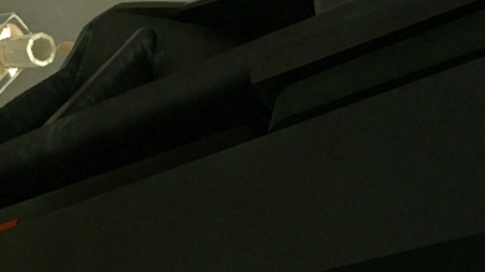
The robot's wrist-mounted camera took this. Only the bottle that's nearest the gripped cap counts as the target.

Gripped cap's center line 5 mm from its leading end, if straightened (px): (68, 46)

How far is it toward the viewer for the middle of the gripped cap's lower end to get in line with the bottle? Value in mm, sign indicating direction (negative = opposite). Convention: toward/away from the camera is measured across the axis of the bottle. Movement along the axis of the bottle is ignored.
+5.9

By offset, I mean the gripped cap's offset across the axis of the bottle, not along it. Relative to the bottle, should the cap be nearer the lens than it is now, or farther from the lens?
Nearer

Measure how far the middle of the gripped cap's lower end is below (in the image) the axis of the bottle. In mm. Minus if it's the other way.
0.0

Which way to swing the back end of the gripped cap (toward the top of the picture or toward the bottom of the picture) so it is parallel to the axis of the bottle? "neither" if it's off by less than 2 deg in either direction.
Up
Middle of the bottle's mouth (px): (41, 49)
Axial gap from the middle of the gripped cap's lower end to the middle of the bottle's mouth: 2.0 mm
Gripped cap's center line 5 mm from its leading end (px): (67, 47)
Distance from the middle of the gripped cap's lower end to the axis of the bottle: 5.9 mm
